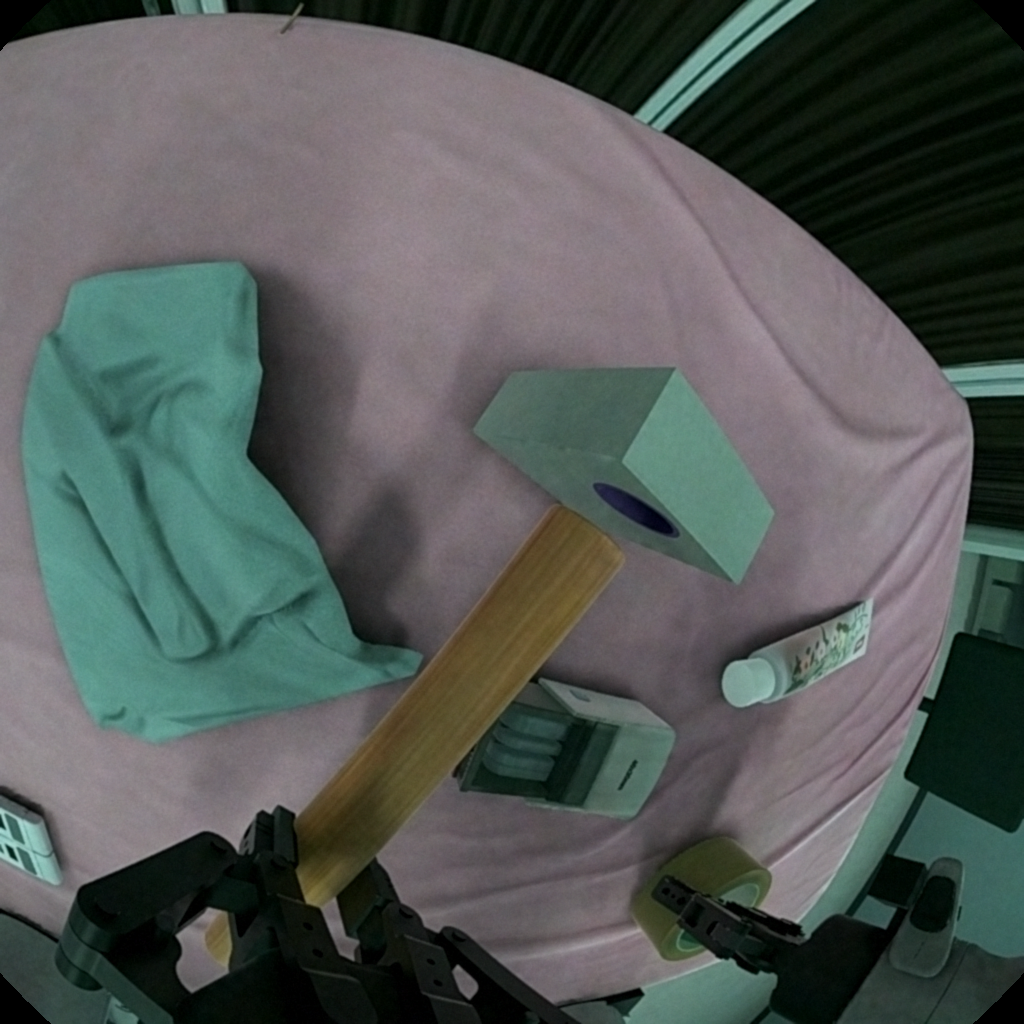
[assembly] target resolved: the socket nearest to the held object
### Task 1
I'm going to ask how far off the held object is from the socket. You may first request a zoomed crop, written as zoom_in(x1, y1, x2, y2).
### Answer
zoom_in(260, 340, 840, 920)
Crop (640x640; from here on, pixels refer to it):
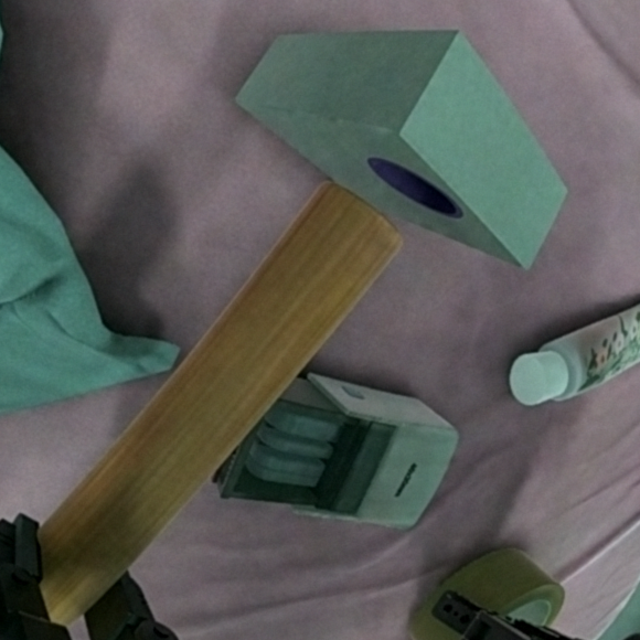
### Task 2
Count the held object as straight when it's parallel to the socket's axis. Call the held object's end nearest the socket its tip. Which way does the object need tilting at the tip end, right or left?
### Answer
Left
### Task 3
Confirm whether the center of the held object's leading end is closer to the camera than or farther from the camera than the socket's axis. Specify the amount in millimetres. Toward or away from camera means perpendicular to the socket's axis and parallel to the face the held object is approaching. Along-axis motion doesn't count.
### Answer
13 mm closer
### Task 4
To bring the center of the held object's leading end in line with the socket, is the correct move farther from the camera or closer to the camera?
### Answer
Farther
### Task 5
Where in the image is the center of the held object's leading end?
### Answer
x=365, y=209
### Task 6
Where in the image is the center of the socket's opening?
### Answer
x=414, y=188
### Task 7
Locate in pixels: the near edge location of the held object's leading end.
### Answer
x=368, y=201
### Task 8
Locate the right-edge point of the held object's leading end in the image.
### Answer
x=405, y=239
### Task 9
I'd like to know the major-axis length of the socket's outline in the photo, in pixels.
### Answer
95
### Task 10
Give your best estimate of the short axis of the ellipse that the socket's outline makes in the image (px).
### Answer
21
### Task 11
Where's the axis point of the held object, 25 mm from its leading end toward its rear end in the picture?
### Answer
x=307, y=283
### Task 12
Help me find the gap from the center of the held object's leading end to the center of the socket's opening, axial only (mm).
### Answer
15
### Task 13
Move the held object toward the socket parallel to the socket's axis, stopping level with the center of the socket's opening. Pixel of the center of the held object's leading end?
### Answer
x=393, y=163
